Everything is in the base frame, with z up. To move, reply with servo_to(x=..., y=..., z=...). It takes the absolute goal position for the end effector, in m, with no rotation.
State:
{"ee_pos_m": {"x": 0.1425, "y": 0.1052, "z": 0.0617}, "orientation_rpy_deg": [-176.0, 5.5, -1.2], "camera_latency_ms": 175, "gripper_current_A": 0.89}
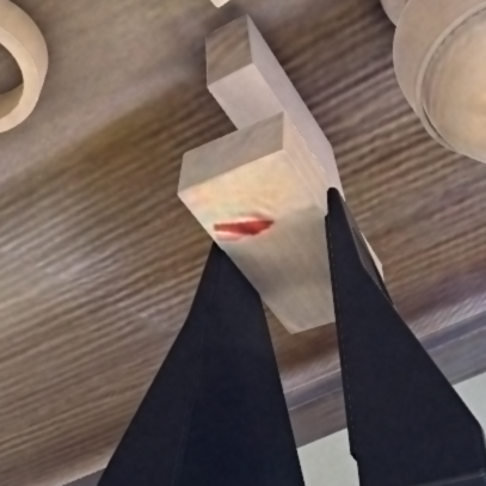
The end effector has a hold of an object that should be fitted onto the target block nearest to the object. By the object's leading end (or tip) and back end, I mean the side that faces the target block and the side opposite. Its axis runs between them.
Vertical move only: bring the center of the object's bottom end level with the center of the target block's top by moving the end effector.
servo_to(x=0.1425, y=0.1052, z=0.0337)
